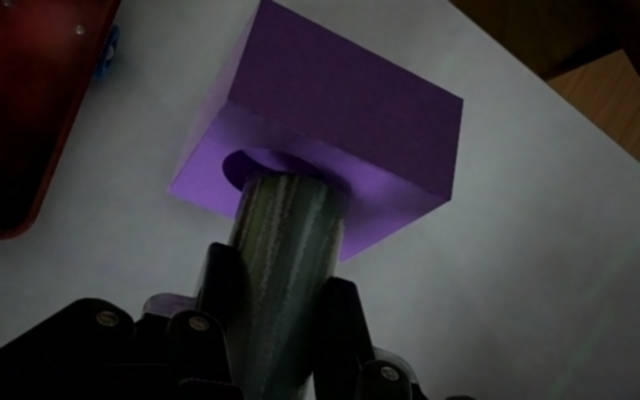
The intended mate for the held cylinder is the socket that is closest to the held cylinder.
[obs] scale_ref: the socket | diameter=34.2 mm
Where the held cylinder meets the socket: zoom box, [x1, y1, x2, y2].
[130, 60, 470, 400]
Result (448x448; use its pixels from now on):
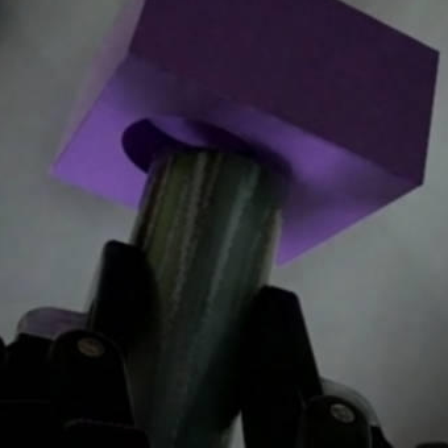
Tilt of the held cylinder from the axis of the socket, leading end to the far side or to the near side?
near side
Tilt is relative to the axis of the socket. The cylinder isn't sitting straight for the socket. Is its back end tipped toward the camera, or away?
Away
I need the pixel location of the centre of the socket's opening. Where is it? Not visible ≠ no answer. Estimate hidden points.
(193, 158)
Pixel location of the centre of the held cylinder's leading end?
(221, 175)
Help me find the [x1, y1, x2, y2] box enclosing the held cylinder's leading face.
[153, 143, 290, 203]
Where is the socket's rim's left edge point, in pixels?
(121, 139)
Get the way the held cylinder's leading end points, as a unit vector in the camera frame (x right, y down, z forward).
[0.23, -0.91, 0.34]
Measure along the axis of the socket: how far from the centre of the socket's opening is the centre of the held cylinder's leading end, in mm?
2.7 mm
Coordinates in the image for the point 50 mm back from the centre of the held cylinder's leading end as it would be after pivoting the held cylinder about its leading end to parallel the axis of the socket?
(167, 387)
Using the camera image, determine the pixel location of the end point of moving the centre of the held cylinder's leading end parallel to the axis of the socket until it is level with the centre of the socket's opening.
(224, 165)
